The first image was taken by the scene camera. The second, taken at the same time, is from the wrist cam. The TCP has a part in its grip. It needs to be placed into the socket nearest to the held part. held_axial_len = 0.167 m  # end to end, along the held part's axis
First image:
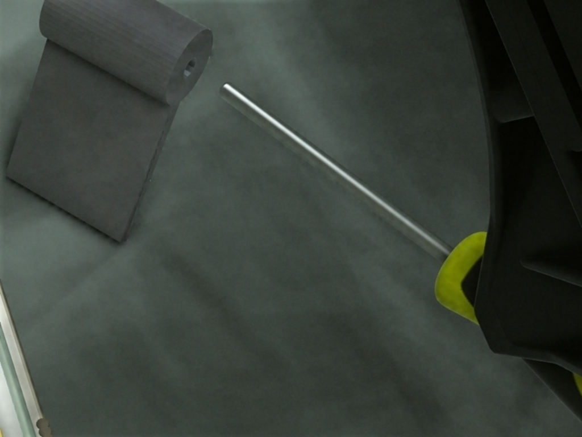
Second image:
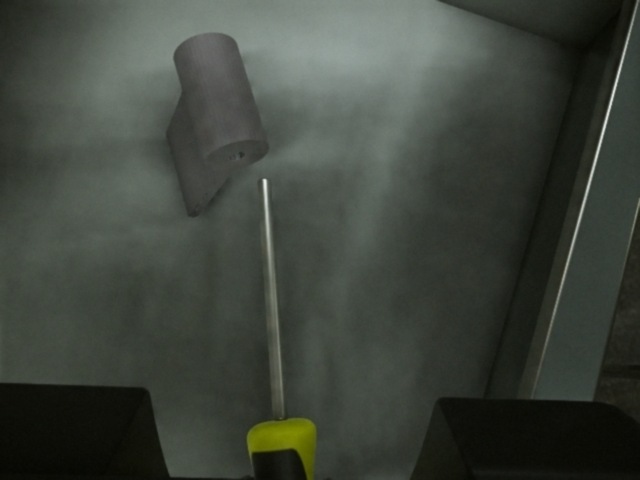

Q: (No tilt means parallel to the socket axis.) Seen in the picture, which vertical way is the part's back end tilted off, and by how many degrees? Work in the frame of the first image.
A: Down, 7°

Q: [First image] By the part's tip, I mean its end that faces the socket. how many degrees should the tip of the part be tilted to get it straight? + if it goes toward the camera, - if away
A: +10°

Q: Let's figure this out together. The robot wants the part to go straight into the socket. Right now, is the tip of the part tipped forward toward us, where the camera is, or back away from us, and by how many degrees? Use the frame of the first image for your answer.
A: Back away from us, 10 degrees.

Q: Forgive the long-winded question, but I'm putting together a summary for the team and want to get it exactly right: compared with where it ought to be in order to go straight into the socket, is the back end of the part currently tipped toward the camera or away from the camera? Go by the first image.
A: Toward

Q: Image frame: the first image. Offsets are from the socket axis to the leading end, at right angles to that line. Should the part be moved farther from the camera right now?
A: No

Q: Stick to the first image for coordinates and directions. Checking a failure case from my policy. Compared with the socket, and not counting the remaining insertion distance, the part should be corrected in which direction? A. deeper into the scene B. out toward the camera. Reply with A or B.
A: B
